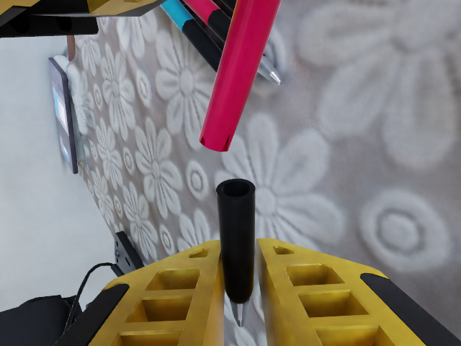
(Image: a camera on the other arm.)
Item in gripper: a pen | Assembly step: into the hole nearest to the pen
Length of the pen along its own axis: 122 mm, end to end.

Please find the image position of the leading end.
(215, 143)

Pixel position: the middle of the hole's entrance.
(236, 188)

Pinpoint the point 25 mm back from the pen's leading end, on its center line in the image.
(251, 25)

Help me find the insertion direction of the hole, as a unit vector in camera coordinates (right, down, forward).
[0.04, 0.88, 0.48]

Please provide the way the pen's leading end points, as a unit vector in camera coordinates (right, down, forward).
[-0.30, 0.82, 0.48]

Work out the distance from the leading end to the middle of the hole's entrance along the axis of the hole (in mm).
14 mm

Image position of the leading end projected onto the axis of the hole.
(234, 138)

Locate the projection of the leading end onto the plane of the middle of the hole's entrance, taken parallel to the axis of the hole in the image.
(218, 195)

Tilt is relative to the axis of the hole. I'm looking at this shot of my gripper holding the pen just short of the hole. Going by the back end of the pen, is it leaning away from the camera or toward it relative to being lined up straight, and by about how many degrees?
Toward the camera, 3°

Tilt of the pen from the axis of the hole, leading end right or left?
Left

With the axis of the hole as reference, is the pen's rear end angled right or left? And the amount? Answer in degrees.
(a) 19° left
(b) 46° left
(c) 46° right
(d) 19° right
d

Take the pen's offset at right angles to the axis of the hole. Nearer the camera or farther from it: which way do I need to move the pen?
Farther from it.

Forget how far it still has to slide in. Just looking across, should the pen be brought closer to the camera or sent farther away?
farther away
